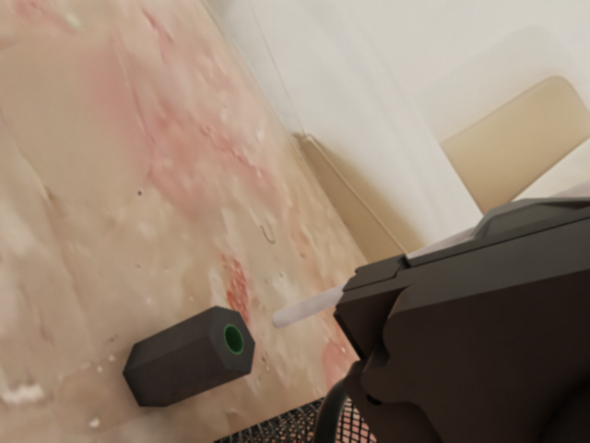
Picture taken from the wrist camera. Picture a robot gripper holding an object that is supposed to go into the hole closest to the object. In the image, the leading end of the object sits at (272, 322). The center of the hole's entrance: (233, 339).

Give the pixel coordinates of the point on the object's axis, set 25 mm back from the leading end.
(330, 298)
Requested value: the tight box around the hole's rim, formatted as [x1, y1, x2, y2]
[225, 325, 242, 352]
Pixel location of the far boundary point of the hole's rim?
(240, 336)
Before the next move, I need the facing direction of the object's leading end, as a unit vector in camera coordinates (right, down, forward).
[-0.83, 0.42, 0.38]
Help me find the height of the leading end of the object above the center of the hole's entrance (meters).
0.0191
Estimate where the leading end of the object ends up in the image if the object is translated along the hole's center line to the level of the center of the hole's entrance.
(231, 340)
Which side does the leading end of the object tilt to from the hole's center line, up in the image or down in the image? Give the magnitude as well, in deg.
0°
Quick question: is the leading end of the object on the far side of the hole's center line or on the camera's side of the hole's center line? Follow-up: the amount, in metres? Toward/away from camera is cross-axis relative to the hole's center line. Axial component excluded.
0.0016 m to the camera's side
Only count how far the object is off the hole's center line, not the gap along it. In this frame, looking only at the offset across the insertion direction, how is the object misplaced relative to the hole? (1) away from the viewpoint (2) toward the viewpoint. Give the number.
2
